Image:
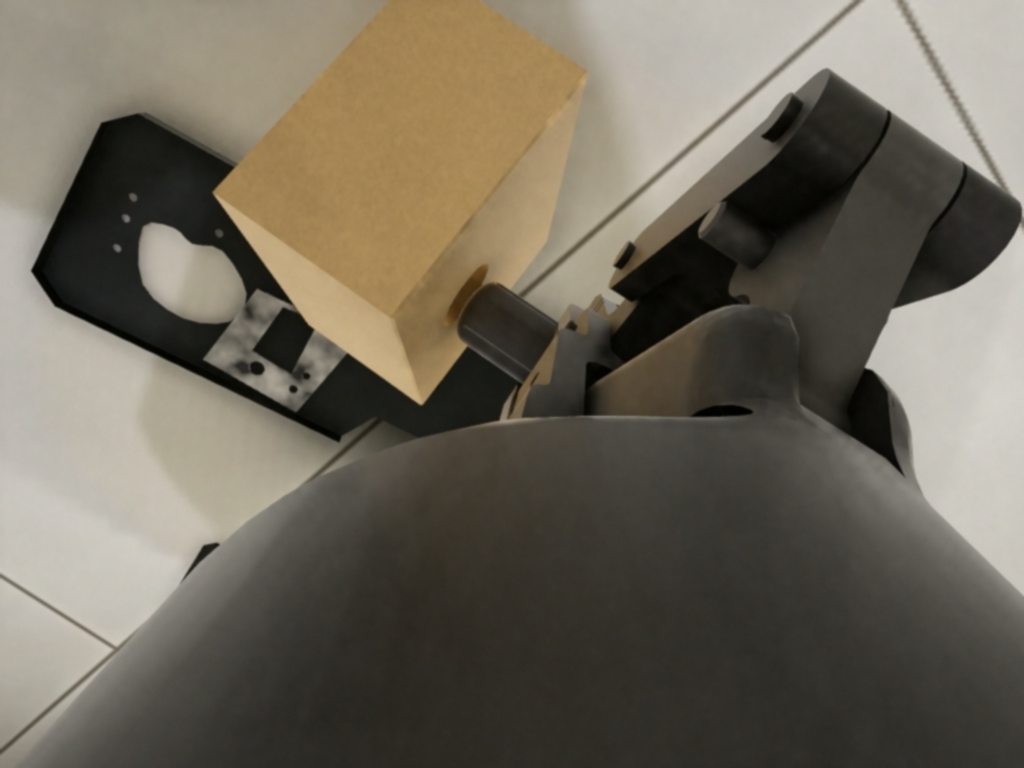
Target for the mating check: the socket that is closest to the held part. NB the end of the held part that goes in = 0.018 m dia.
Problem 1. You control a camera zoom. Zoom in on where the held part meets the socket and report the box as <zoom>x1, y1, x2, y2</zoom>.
<zoom>400, 210, 570, 380</zoom>
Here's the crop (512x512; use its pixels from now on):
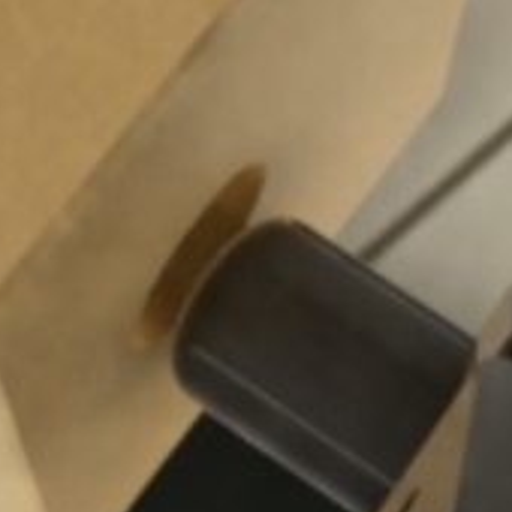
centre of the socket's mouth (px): [200, 256]
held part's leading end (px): [212, 287]
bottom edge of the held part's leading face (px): [159, 366]
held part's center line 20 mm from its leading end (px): [403, 418]
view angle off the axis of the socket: 78 degrees
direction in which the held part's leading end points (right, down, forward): [-0.82, -0.57, 0.11]
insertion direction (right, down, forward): [-0.81, -0.57, 0.09]
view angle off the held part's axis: 77 degrees
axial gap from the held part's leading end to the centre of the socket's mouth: 1.3 mm
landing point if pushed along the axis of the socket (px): [199, 278]
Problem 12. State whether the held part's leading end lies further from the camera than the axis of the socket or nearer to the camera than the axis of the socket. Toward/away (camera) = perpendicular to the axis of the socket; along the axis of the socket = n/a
further
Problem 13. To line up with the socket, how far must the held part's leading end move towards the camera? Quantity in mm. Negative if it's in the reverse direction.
4.8
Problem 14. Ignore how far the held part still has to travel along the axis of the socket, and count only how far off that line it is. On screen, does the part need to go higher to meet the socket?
Yes
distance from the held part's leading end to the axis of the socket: 5.1 mm
